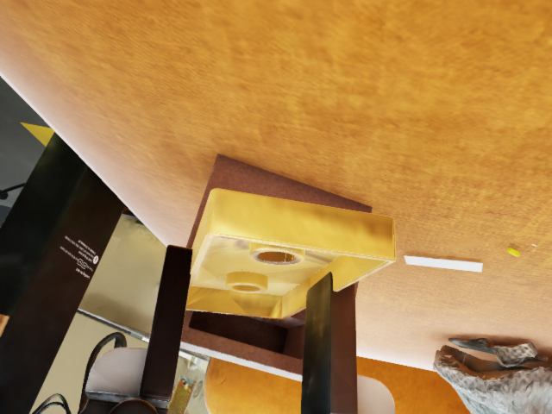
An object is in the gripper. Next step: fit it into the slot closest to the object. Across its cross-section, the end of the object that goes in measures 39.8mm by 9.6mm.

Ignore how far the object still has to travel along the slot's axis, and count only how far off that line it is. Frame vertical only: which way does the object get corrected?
Toward the bottom
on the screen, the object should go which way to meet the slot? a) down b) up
a
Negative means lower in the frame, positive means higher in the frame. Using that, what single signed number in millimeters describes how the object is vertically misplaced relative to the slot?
+8.0 mm
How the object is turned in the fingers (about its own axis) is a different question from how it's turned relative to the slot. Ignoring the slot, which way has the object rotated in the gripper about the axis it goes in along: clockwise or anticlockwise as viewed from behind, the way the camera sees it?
anticlockwise
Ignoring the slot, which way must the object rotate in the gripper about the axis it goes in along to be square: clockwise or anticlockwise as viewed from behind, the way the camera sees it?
clockwise
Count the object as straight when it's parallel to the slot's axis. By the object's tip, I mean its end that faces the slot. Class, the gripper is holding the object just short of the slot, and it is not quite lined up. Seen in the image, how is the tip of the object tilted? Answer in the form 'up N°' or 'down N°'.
down 3°
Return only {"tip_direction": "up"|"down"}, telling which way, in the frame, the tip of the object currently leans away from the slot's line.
{"tip_direction": "down"}
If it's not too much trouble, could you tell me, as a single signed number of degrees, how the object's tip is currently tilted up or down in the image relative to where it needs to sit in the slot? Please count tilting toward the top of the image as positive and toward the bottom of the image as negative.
-3°
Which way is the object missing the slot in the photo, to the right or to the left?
It's missing it to the left.
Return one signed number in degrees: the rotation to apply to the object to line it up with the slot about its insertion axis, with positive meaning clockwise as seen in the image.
10
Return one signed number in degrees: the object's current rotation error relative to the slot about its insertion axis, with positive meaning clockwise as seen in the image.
-10
